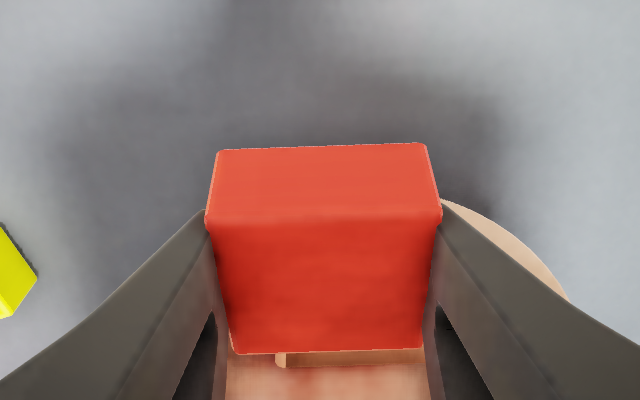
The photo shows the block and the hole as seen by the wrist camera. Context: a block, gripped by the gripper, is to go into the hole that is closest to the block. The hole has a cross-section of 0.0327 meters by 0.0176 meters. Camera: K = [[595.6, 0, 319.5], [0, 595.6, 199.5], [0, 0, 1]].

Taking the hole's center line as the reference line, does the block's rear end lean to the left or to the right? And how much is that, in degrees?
0°

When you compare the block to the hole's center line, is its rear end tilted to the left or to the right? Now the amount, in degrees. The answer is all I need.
0°

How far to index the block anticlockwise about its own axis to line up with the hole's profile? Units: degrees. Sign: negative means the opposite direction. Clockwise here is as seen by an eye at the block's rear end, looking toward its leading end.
0

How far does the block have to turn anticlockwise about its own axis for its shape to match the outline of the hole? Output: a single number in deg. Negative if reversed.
0

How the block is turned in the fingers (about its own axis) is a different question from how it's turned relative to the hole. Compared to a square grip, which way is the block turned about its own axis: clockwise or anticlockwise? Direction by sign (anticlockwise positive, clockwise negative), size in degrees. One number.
-1

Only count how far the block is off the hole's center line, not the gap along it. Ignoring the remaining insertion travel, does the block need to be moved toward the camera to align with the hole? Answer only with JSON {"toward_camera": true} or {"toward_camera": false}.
{"toward_camera": false}

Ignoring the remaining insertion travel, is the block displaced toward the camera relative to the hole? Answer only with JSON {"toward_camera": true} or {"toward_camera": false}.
{"toward_camera": true}

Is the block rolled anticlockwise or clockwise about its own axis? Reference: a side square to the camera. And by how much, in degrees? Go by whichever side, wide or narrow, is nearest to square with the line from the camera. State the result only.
0°

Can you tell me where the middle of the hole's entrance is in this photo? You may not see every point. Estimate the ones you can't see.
(369, 320)

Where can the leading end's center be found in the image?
(327, 316)

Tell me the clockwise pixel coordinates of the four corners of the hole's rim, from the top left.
(278, 285), (454, 279), (473, 361), (274, 368)

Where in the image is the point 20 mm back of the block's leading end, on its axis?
(324, 230)

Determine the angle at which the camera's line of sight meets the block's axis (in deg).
38

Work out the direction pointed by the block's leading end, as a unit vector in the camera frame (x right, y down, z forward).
[0.03, 0.75, 0.66]

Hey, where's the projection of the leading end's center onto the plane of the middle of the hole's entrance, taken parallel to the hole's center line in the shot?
(328, 335)

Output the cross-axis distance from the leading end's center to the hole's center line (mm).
7.8
